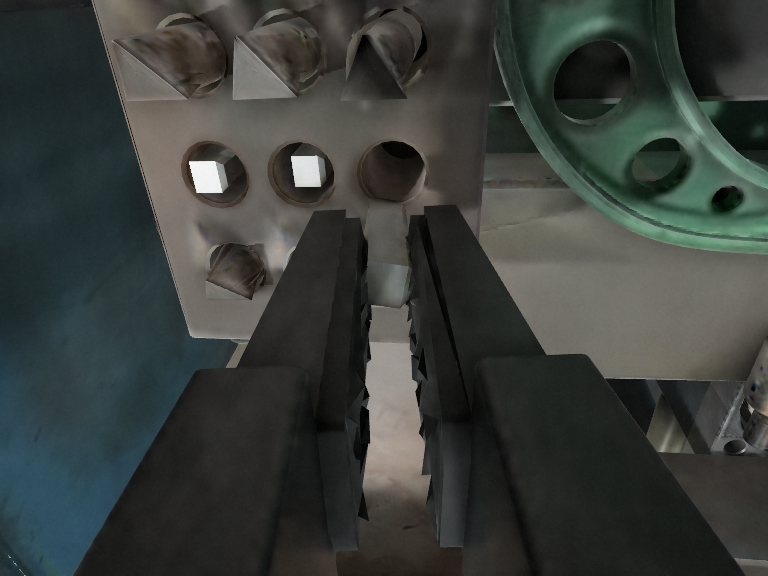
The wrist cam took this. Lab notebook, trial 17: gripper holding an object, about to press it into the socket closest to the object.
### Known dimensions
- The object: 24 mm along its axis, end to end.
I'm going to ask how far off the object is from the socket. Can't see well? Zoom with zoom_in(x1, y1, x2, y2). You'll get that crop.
zoom_in(300, 70, 530, 300)
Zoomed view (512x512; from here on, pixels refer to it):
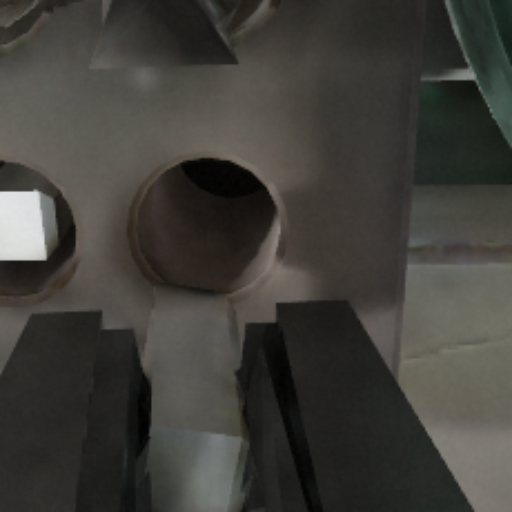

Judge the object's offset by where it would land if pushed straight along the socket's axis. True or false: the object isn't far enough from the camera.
False

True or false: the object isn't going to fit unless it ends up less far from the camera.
True

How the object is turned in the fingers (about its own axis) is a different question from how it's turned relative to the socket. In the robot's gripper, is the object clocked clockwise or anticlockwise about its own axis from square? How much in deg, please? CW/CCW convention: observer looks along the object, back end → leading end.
12 deg clockwise

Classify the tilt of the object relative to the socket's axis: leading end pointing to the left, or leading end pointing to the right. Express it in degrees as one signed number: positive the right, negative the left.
-6

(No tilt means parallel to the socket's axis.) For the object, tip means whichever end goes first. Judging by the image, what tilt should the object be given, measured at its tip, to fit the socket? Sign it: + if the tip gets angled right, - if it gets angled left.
6°

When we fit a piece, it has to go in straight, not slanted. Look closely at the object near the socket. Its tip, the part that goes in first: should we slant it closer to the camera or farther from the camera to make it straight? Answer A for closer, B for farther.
A
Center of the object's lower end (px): [189, 326]
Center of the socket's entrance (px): [207, 231]
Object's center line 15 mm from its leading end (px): [193, 413]
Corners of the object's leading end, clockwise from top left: [155, 281], [237, 293], [222, 369], [143, 357]
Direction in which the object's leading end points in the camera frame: [-0.01, -0.48, 0.87]
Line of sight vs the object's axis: 21 deg
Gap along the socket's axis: 12.8 mm
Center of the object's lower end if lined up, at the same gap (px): [192, 290]
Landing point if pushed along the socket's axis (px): [205, 264]
